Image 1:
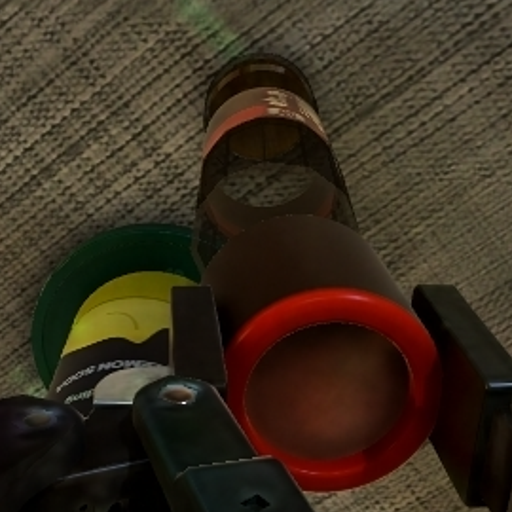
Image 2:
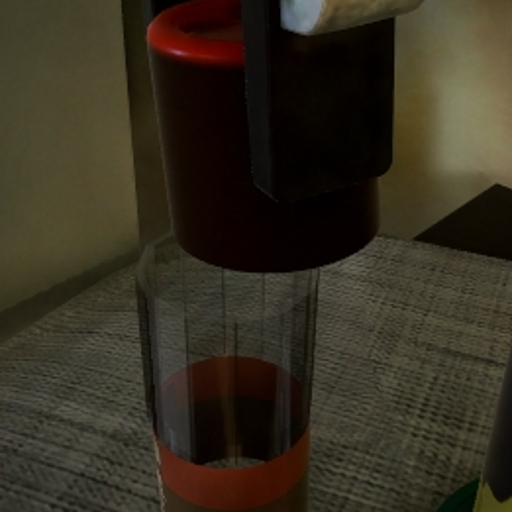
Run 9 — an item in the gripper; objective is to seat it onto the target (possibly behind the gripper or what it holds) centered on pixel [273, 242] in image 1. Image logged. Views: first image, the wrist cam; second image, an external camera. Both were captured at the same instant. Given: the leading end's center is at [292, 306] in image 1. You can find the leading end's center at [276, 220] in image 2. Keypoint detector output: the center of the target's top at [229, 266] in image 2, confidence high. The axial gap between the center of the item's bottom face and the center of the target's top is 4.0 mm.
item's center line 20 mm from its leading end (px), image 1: [308, 353]
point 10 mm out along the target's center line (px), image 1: [274, 262]
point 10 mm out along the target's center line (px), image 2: [228, 218]
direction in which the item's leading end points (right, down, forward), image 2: [0.03, 0.86, 0.50]
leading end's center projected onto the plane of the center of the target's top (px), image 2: [276, 238]
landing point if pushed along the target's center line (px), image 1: [291, 297]

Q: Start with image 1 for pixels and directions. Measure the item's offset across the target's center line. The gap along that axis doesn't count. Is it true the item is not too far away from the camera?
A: No

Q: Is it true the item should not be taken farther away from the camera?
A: Yes
